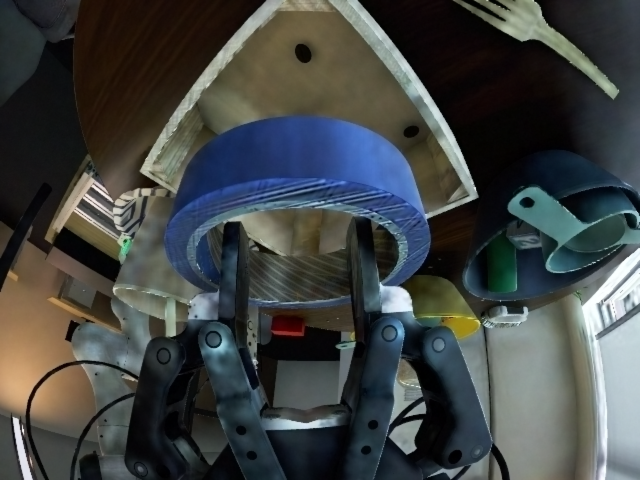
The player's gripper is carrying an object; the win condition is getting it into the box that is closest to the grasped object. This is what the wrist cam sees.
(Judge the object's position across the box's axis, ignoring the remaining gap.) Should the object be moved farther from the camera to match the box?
Yes

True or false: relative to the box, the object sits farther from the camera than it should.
False

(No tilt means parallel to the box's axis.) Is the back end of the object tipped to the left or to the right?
right

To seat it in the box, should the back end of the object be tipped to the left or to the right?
left
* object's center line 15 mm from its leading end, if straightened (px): (293, 244)
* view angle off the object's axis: 54 degrees
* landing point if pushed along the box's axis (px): (303, 172)
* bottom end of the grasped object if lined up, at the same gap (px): (297, 217)
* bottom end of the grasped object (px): (297, 214)
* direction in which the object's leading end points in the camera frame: [-0.05, -0.86, 0.51]

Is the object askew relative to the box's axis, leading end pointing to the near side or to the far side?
near side

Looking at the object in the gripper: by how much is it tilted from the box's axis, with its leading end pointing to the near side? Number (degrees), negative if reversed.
2
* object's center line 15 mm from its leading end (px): (297, 245)
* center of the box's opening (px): (303, 176)
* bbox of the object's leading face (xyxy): [180, 115, 413, 265]
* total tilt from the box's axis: 7 degrees
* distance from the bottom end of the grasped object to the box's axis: 2.2 mm
